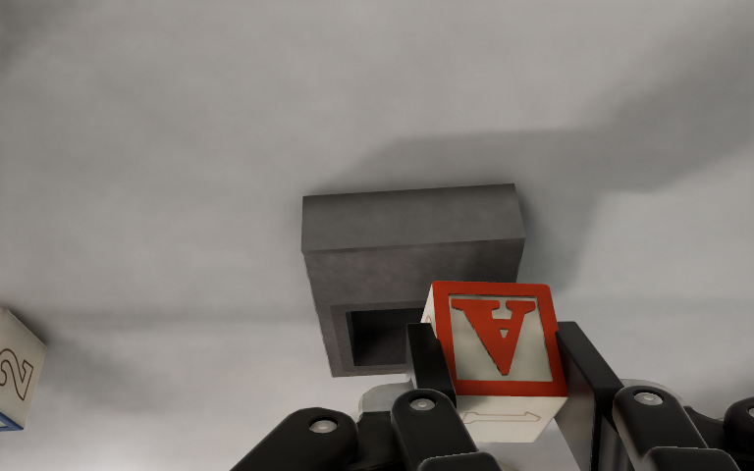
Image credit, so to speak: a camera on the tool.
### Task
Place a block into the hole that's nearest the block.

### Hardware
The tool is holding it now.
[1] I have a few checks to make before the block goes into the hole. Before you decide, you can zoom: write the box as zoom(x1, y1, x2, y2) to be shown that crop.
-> zoom(304, 0, 754, 450)
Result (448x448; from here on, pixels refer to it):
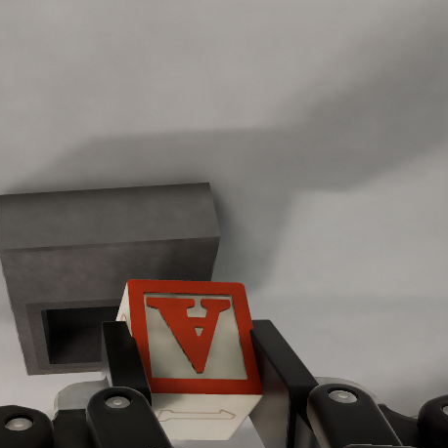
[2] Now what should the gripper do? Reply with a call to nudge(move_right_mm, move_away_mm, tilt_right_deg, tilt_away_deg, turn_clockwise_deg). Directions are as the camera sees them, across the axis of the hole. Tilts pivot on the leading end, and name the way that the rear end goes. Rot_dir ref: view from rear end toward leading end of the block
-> nudge(-20.7, 26.1, 1, 0, -8)
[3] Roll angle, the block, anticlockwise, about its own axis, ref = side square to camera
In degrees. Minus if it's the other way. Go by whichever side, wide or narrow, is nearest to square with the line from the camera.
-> -16
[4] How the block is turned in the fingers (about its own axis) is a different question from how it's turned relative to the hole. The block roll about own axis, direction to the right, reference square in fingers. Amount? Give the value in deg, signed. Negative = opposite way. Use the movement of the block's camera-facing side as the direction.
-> 5
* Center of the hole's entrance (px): x=103, y=336
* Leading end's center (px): x=173, y=309
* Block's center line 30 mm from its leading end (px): x=187, y=418
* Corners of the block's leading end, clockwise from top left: x=126, y=277, x=244, y=280, x=213, y=337, x=110, y=335
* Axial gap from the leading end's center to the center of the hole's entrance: 7.9 mm
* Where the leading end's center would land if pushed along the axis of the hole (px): x=169, y=284
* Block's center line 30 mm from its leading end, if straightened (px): x=189, y=418
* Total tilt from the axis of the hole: 1°
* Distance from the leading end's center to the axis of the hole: 33.3 mm
